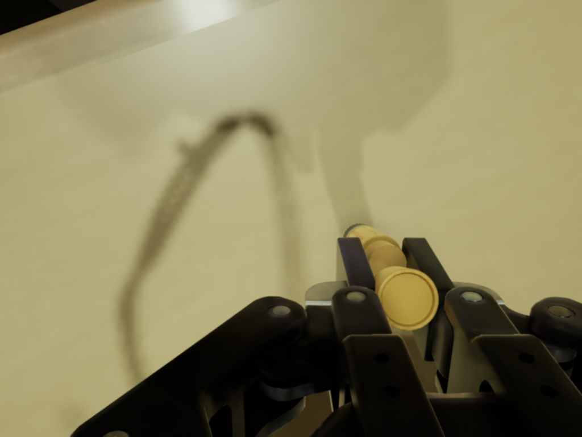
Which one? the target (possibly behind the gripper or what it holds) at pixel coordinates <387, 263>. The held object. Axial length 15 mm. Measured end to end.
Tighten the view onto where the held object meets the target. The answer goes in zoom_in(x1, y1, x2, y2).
zoom_in(340, 210, 470, 340)
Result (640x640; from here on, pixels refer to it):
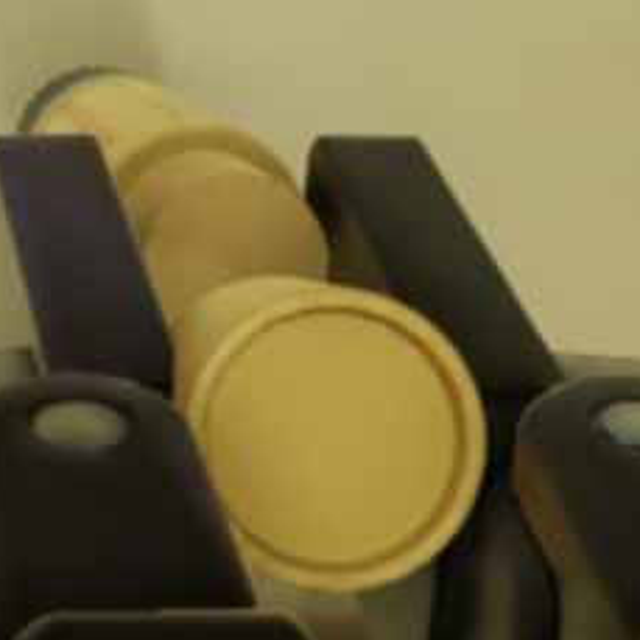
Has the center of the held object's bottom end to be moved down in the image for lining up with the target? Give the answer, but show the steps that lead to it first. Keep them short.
Leading end at [274, 412], target at [235, 264]
Gap along the axis ≈ 16.9 mm
Pushed straight on, it lands at [219, 355]
Its miss has a component of 90.9 px down in the image
Scale that way ≈ 15.77 px/mm
Offset = 90.9 / 15.77 = 5.8 mm
Answer: no
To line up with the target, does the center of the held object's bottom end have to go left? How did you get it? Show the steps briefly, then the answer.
Leading end at [274, 412], target at [235, 264]
Gap along the axis ≈ 16.9 mm
Pushed straight on, it lands at [219, 355]
Its miss has a component of 15.2 px left
Scale that way ≈ 15.92 px/mm
Offset = 15.2 / 15.92 = 1.0 mm
Answer: no
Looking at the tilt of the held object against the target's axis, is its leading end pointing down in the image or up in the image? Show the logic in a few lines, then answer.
Leading end at [274, 412]
10 mm back along its center line: [313, 430]
If it were straight, that would be at [312, 453]
The difference has a component of 23.0 px up in the image
At about 18.86 px/mm, that's 23.0 / 18.86 = 1.2 mm
Its back end leans asin(1.2 / 10) = 7° that way, so its leading end points down in the image
Answer: down
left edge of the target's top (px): [143, 264]
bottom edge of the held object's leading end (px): [275, 550]
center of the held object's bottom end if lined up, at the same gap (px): [292, 311]
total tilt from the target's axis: 7°
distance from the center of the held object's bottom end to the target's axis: 5.8 mm
